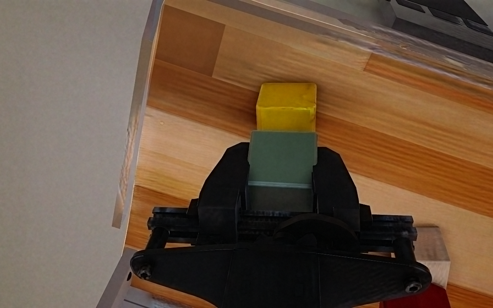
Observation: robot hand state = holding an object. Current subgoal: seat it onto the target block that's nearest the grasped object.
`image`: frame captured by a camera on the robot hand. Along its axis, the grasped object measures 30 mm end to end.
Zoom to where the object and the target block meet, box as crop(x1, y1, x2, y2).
crop(200, 50, 380, 230)
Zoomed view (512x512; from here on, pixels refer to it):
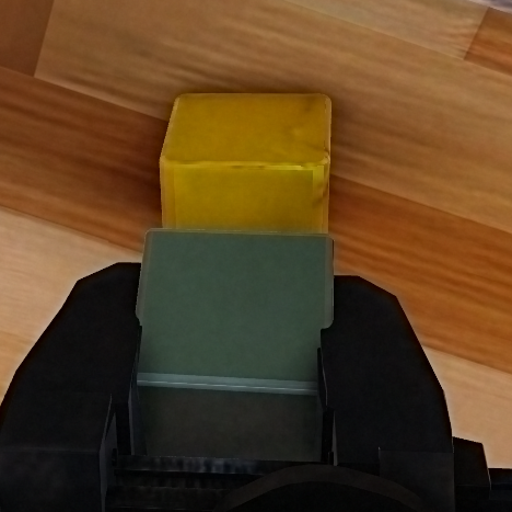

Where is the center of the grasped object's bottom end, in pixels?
(239, 285)

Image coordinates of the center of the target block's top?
(243, 239)

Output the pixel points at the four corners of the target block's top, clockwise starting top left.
(160, 162), (327, 164), (323, 311), (167, 307)

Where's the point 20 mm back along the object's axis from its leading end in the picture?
(231, 385)

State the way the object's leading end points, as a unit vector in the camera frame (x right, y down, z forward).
[0.11, -0.78, 0.62]

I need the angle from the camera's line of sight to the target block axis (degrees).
31

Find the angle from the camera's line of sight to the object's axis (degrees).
51

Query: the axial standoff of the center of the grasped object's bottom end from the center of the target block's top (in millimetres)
14.8

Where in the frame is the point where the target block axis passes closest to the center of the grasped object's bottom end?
(237, 285)

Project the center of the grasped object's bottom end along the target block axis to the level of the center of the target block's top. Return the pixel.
(245, 239)

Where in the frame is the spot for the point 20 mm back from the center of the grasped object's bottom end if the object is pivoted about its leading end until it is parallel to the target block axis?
(230, 357)

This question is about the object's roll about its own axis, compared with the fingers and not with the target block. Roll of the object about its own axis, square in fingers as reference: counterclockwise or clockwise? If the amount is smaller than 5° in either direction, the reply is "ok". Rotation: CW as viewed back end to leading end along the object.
ok

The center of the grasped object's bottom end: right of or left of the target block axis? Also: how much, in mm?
0.2 mm right

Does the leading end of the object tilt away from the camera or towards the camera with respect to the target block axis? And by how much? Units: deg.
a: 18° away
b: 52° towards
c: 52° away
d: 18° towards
d

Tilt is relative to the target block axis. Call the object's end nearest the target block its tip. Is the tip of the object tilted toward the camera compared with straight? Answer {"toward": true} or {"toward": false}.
{"toward": true}

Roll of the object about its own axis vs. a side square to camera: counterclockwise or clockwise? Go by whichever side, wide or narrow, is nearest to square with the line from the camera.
counterclockwise

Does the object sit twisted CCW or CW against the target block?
It sits twisted 2° CW.

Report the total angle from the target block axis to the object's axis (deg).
18
